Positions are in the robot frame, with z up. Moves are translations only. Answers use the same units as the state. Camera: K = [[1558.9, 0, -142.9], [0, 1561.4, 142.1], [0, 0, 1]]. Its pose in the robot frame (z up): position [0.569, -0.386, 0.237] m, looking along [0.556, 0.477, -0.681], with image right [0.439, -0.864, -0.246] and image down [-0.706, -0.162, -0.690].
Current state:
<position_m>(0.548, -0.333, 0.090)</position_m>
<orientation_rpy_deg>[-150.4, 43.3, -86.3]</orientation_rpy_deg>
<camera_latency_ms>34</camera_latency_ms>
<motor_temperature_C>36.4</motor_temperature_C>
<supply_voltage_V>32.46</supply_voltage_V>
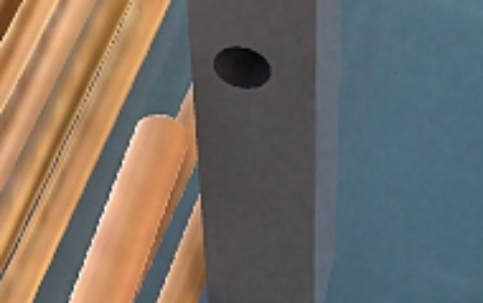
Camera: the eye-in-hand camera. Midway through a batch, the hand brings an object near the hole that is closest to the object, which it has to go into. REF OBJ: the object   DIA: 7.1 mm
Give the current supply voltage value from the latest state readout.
32.46 V
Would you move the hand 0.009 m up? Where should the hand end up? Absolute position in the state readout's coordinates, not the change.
(0.548, -0.333, 0.099)
